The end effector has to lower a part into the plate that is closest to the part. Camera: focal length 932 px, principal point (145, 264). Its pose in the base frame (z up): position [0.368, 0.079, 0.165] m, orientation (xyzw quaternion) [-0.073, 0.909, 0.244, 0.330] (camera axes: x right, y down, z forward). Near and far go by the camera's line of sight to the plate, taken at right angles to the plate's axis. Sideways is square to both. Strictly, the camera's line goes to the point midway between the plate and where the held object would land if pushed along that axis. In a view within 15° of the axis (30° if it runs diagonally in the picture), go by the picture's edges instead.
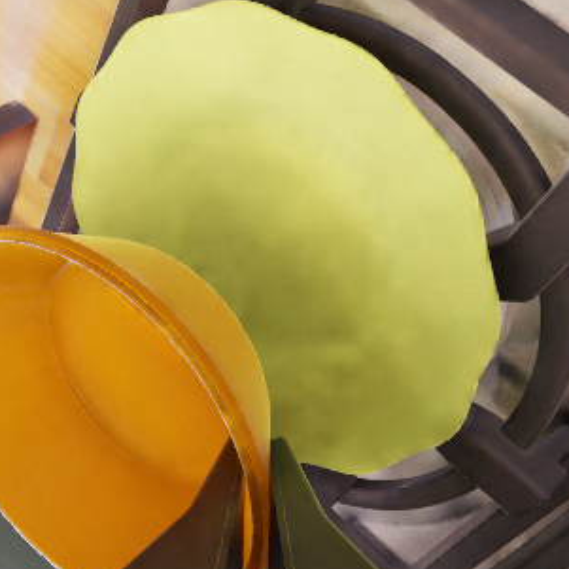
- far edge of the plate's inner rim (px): (143, 339)
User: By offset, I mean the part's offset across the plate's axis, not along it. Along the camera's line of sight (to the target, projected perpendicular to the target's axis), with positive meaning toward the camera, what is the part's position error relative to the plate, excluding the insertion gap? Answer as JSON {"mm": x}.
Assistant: {"mm": -15.2}
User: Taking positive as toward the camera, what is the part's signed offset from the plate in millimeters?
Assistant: -15.2 mm
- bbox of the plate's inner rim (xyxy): [97, 68, 435, 436]
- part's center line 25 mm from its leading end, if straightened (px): (69, 426)
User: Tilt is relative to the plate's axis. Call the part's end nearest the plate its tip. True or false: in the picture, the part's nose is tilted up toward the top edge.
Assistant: True
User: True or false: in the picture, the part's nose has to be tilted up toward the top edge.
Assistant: False
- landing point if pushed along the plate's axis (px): (218, 316)
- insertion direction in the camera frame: [0.64, -0.40, 0.66]
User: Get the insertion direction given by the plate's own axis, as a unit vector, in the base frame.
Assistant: [0.00, 0.00, -1.00]
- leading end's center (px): (157, 361)
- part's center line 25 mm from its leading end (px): (75, 432)
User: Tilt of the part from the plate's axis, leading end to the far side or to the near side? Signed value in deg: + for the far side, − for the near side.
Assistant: 0
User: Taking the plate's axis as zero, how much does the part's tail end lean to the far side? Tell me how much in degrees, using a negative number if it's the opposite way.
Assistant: 0
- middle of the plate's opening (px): (244, 263)
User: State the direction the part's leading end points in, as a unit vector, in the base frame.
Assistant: [0.05, -0.03, -1.00]
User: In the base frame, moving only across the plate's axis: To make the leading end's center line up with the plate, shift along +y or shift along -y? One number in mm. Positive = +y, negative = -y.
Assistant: -14.9
